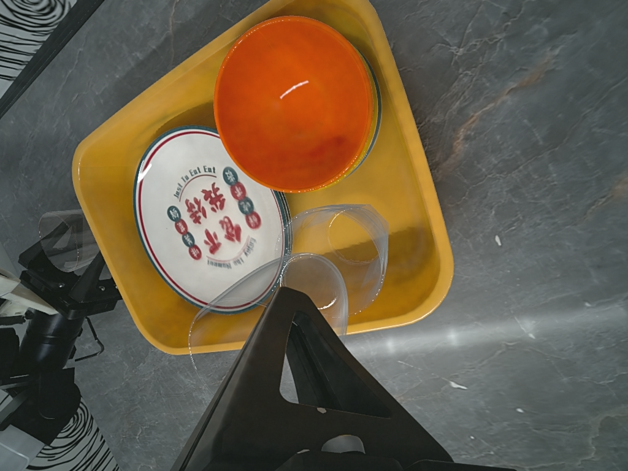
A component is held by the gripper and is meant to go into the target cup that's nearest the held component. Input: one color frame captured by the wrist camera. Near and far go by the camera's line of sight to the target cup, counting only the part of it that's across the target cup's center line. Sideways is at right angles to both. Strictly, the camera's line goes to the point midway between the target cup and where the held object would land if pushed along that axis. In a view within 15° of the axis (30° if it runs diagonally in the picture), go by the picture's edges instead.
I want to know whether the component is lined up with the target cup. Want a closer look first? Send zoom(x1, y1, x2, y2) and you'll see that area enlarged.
zoom(210, 150, 440, 380)
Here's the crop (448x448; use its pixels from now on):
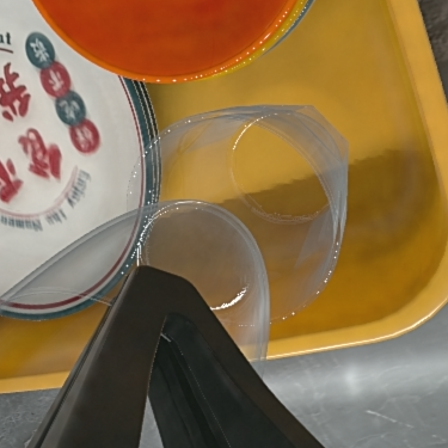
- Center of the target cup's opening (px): (225, 224)
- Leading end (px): (198, 259)
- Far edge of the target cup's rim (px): (163, 286)
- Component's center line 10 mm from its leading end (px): (189, 272)
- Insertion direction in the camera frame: [0.39, -0.26, 0.89]
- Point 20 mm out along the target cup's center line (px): (204, 244)
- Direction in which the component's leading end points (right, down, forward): [0.31, -0.34, 0.89]
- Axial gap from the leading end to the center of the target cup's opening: 10.9 mm
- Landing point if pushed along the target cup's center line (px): (210, 247)
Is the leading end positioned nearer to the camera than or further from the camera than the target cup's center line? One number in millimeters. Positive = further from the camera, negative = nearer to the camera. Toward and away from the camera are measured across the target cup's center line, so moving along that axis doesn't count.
11.8
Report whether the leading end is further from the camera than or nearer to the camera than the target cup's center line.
Further
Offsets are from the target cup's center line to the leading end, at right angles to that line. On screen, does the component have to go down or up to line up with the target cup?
Up
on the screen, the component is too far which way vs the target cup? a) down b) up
a
